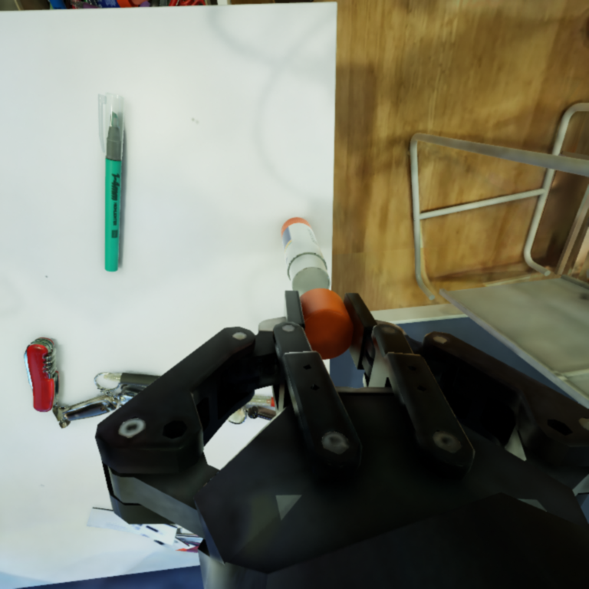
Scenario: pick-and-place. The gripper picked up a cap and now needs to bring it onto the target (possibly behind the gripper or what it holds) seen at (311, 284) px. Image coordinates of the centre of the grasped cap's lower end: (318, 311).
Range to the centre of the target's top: 20.2 cm
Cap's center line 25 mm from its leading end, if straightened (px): (327, 341)
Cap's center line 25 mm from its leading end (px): (325, 335)
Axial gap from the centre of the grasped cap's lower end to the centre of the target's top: 31.9 mm
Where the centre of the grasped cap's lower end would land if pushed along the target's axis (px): (310, 283)
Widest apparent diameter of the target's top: 39 px
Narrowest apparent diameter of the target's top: 33 px
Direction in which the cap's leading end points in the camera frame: [-0.06, -0.40, 0.92]
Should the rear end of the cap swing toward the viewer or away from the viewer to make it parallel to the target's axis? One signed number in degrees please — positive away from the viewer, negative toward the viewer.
7
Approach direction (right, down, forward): [-0.09, -0.50, 0.86]
